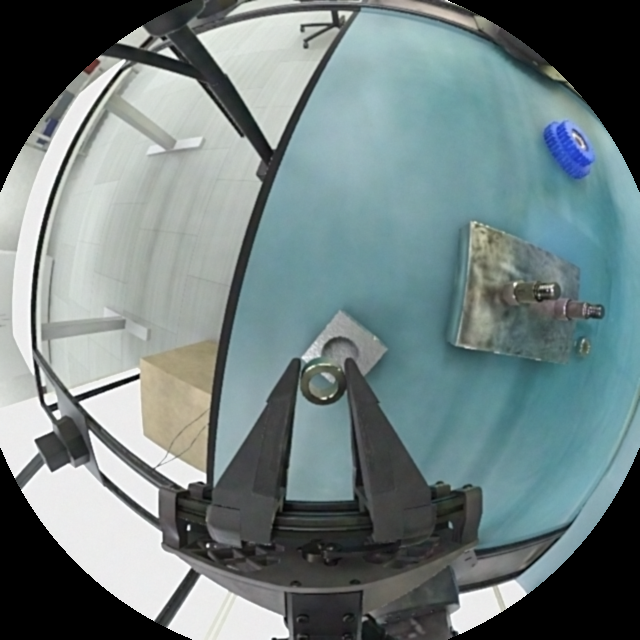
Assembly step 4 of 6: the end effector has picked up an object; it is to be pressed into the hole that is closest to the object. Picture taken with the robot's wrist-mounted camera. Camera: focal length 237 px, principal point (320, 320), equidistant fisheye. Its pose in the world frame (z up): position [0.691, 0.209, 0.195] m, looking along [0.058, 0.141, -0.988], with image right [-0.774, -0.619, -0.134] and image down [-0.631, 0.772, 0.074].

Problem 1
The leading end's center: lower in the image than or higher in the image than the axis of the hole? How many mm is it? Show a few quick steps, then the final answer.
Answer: Leading end at (322, 376), hole at (339, 355)
Gap along the axis ≈ 34.1 mm
Pushed straight in, it lands at (328, 362)
Its miss has a component of 7.2 px toward the bottom of the picture
Scale that way ≈ 1.36 px/mm
Offset = 7.2 / 1.36 = 5.3 mm
So: 5.3 mm lower
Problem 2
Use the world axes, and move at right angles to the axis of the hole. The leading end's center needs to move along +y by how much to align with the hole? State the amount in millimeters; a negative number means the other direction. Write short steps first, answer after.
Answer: Move right ≈ 8.2 mm, along [-0.78, -0.63, 0.00]
Move toward the bottom of the picture ≈ -5.3 mm, along [-0.63, 0.78, 0.00]
y: 8.2 × -0.63 + -5.3 × 0.78 = -9.3 mm
So: -9.3
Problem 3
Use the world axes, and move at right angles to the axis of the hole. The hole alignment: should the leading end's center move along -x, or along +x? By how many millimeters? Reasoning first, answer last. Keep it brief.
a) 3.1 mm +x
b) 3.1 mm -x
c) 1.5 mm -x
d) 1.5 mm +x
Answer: Move right ≈ 8.2 mm, along [-0.78, -0.63, 0.00]
Move toward the bottom of the picture ≈ -5.3 mm, along [-0.63, 0.78, 0.00]
x: 8.2 × -0.78 + -5.3 × -0.63 = -3.1 mm
So: b
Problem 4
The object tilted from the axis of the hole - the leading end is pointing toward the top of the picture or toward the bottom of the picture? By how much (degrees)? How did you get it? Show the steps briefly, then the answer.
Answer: Leading end at (322, 376)
10 mm back along its center line: (323, 384)
If it were straight, that would be at (320, 382)
The difference has a component of 1.7 px toward the bottom of the picture
At about 1.74 px/mm, that's 1.7 / 1.74 = 1.0 mm
Its rear end leans asin(1.0 / 10) = 6° that way, so its leading end points toward the top of the picture
So: 6 degrees up
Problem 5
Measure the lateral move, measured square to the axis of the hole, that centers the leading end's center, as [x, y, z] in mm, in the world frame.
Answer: [-3.1, -9.3, 0.0]
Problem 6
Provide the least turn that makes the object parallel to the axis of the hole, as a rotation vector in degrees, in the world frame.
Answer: [-1, 11, 0]
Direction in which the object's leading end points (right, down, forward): [-0.03, -0.17, 0.98]
